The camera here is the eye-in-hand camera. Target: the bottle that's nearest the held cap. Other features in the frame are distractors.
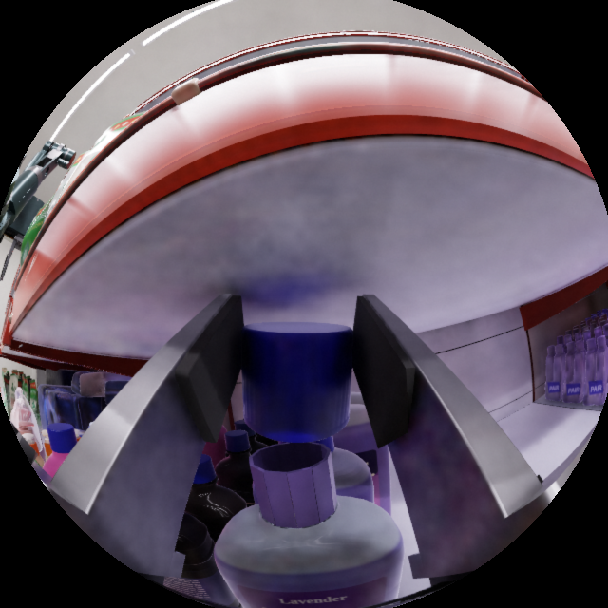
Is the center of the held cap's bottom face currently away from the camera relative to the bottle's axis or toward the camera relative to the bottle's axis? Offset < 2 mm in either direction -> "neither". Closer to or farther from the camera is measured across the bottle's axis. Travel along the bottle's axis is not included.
Toward
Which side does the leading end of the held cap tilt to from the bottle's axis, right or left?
Left
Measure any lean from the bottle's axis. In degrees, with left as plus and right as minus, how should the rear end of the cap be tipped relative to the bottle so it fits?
+6.6°
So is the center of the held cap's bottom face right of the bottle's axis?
Yes
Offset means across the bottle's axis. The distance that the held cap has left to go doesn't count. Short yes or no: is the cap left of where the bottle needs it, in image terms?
No
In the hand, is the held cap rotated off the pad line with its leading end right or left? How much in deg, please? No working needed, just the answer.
Left, 0.1 deg
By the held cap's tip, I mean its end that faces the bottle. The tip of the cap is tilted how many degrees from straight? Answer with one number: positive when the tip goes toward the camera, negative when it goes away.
-16.3°
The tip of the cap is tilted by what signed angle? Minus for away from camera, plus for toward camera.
-16.3°
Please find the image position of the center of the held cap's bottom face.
[296, 413]
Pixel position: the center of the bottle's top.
[289, 455]
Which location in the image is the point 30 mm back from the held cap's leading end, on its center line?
[297, 334]
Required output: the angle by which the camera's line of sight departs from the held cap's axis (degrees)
61.5 deg
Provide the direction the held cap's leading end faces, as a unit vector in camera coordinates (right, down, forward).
[-0.02, 1.00, 0.00]
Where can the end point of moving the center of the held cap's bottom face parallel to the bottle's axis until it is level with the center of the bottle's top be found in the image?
[302, 457]
